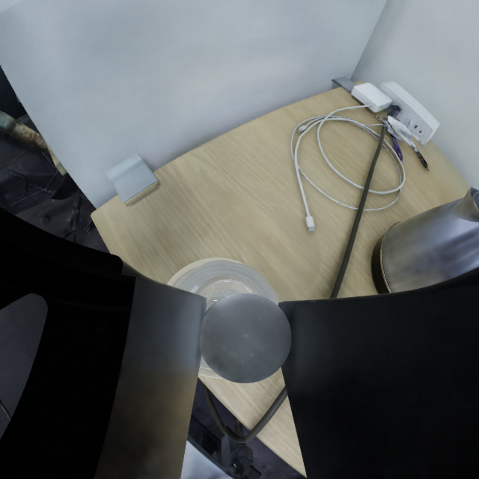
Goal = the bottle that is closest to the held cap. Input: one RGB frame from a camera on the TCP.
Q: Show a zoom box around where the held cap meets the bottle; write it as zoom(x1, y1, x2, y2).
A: zoom(130, 250, 330, 450)
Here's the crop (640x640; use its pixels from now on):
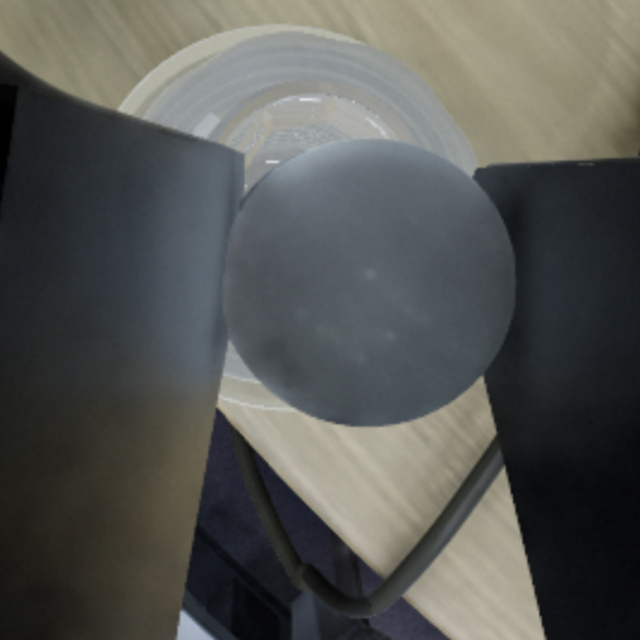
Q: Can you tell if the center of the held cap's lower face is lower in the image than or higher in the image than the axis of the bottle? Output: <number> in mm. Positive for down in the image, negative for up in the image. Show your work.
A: Bottom at (358, 279), bottle at (318, 186)
Gap along the axis ≈ 8.0 mm
Pushed straight on, it lands at (350, 277)
Its miss has a component of 90.1 px down in the image
Scale that way ≈ 8.74 px/mm
Offset = 90.1 / 8.74 = 10.3 mm
Answer: 10.3
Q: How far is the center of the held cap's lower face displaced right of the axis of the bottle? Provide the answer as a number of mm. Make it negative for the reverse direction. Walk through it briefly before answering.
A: Bottom at (358, 279), bottle at (318, 186)
Gap along the axis ≈ 8.0 mm
Pushed straight on, it lands at (350, 277)
Its miss has a component of 32.4 px right
Scale that way ≈ 8.89 px/mm
Offset = 32.4 / 8.89 = 3.6 mm
Answer: 3.6
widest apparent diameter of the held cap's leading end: 279 px
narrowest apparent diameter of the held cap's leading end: 271 px
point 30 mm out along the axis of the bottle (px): (343, 152)
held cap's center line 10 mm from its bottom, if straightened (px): (371, 282)
